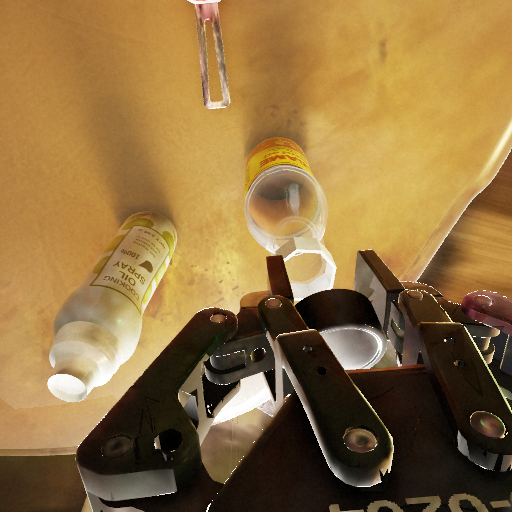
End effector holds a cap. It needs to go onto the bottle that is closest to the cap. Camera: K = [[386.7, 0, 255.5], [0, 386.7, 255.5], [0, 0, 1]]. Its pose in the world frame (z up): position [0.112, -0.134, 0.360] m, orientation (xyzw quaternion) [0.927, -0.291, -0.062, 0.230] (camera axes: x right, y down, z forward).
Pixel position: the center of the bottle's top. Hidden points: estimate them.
[305, 276]
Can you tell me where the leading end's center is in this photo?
[328, 318]
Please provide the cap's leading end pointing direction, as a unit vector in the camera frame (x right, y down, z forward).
[-0.08, -0.66, 0.74]
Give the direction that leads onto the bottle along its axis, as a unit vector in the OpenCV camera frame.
[-0.02, -0.46, 0.89]
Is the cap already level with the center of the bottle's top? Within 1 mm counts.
No
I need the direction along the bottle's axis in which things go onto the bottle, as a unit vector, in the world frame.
[0.00, 0.00, -1.00]
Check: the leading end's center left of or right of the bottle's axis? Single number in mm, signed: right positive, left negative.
4.7
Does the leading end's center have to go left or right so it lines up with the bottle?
Left
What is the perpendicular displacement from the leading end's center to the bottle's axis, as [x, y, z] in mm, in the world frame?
[-4.6, 1.0, 0.0]
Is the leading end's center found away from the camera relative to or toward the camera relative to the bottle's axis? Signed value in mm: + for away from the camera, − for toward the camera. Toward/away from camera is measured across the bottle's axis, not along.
-0.4
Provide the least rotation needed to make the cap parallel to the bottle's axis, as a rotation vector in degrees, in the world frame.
[-14, 5, 0]
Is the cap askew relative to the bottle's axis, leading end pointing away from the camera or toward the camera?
Toward
